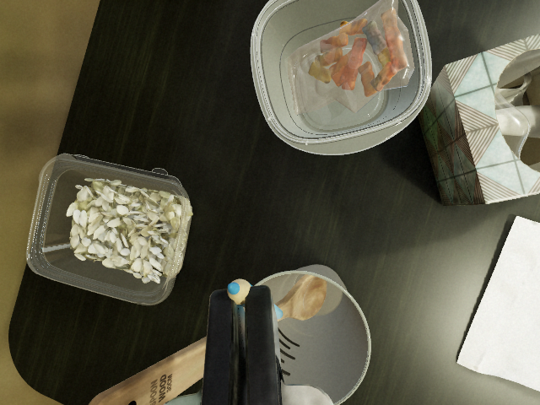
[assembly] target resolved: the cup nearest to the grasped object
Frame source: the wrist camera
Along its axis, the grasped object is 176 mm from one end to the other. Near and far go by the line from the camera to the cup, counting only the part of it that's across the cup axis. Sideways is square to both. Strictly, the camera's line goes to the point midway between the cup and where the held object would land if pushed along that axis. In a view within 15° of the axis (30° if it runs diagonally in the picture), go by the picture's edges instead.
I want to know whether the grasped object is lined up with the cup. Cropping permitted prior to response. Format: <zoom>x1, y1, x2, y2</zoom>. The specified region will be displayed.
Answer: <zoom>160, 135, 430, 405</zoom>
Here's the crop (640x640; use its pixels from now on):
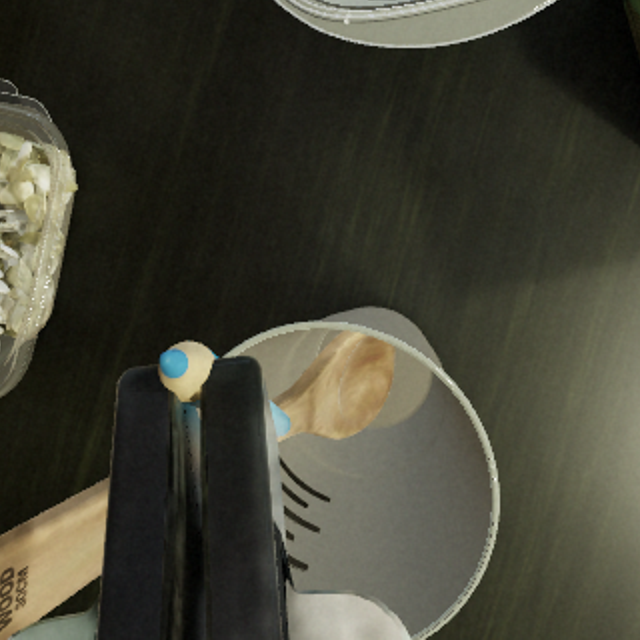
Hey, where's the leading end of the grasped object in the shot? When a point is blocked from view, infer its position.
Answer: (278, 424)
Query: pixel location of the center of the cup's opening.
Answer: (327, 491)
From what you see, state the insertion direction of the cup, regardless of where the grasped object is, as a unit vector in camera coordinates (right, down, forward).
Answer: [0.20, 0.02, 0.98]
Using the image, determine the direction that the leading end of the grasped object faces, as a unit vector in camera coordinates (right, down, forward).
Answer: [0.09, 0.32, 0.94]
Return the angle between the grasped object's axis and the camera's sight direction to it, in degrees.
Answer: 4
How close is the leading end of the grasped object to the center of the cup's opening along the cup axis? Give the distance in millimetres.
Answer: 4 mm
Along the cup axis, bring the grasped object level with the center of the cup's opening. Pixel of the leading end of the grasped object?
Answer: (281, 420)
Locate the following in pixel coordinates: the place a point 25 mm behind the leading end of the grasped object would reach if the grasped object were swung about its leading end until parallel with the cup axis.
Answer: (261, 449)
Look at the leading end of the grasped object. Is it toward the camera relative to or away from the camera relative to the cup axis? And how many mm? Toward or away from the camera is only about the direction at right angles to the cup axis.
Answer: 12 mm toward
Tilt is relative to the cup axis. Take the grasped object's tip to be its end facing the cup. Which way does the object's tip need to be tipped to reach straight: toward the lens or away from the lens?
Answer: Toward the lens, by 18°.
